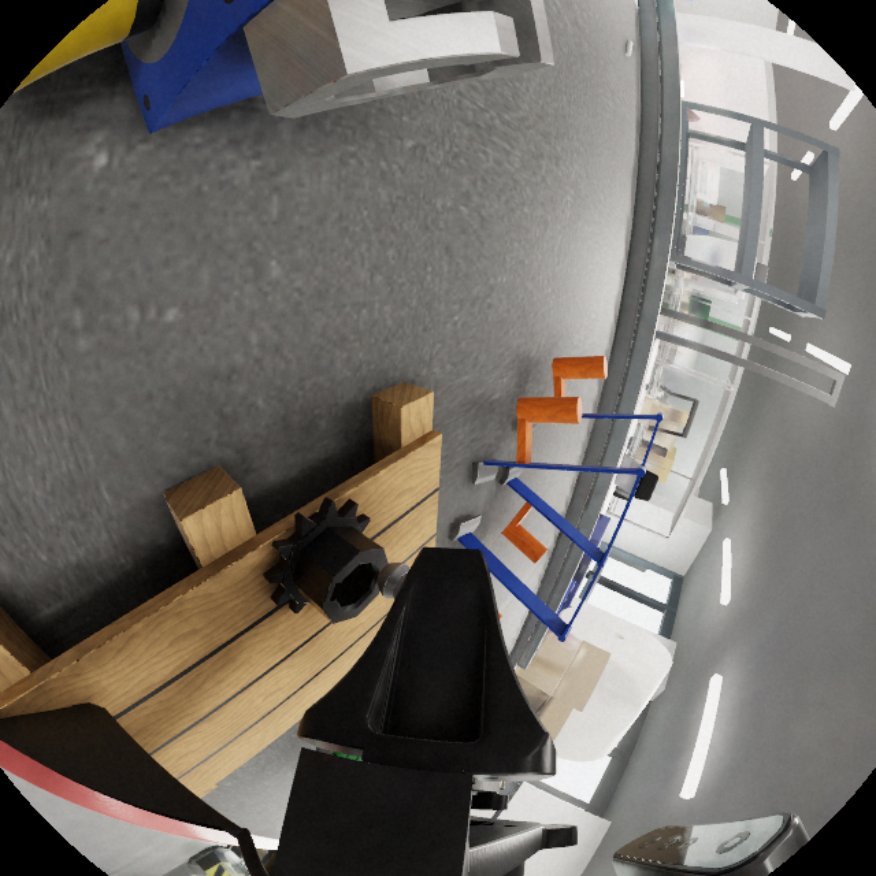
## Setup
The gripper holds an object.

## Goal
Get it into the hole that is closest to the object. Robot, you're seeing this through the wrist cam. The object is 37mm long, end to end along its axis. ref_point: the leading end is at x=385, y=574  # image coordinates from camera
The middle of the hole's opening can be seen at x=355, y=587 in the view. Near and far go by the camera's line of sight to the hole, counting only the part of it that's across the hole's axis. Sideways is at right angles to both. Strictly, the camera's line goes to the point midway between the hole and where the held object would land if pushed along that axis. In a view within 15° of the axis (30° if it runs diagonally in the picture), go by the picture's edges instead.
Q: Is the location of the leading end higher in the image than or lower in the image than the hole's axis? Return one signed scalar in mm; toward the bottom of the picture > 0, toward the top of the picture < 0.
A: -11.9

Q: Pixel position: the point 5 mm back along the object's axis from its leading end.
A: x=395, y=580

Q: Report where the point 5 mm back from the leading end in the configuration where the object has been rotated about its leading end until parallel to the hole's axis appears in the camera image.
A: x=394, y=580

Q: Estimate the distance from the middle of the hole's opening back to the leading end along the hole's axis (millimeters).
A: 6.3

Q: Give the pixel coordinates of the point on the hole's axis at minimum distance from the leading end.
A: x=366, y=596

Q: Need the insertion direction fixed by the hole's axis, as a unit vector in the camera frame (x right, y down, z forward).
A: [-0.80, -0.34, 0.50]

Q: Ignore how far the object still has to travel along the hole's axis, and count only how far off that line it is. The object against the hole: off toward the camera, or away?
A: away

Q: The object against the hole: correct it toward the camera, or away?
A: toward the camera

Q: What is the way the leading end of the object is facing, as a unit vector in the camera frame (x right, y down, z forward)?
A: [-0.81, -0.32, 0.50]

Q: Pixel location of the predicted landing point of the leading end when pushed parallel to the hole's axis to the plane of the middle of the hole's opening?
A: x=374, y=566

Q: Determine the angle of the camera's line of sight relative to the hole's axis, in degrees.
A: 61

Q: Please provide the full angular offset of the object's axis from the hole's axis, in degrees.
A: 1
